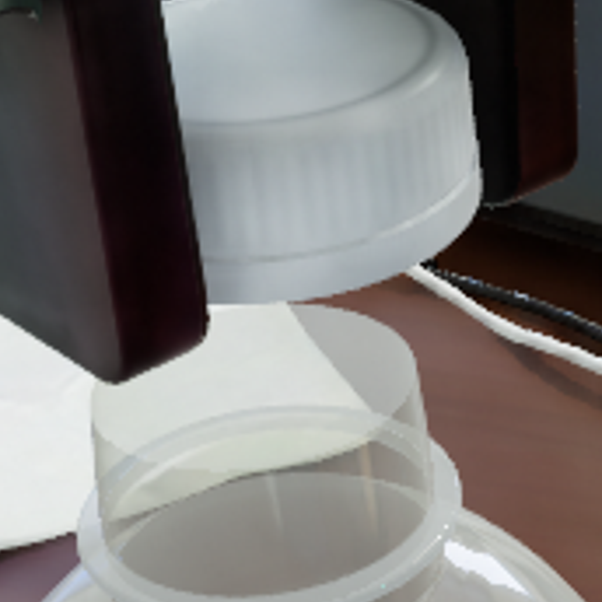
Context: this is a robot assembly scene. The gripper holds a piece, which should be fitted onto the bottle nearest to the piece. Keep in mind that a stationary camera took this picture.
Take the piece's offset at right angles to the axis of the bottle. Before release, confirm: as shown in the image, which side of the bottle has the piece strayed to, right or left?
Right

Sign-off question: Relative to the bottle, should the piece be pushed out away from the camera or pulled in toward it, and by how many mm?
Out away from the camera, 4.9 mm

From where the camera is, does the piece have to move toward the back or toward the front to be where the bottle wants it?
back

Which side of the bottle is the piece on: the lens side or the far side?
the lens side
